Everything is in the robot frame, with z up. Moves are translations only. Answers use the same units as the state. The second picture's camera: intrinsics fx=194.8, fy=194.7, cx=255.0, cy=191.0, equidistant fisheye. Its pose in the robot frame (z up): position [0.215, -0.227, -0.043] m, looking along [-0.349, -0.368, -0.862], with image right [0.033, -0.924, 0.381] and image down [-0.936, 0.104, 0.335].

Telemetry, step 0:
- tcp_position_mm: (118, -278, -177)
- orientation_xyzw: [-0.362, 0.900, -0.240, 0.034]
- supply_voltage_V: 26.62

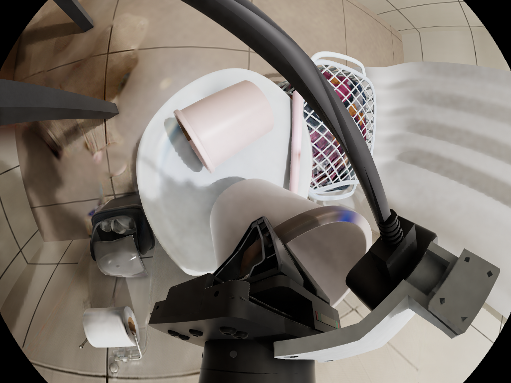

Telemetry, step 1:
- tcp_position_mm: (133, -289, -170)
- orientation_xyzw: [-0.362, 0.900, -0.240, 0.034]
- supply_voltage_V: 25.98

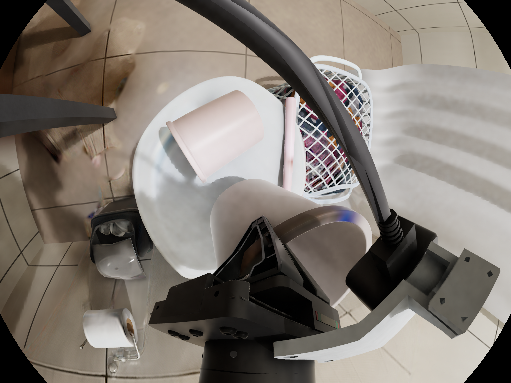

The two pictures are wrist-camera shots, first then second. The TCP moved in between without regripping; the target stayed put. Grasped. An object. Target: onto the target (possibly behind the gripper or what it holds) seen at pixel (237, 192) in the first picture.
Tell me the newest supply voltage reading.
25.98 V

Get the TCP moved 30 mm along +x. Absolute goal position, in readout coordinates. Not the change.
(163, -289, -170)

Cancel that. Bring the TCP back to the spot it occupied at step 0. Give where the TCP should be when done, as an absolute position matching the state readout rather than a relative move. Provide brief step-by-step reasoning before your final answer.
Now at (133, -289, -170)
Move by (-15, 11, -7)
x: 133 - 15 = 118
y: -289 + 11 = -278
z: -170 - 7 = -177
So: (118, -278, -177)
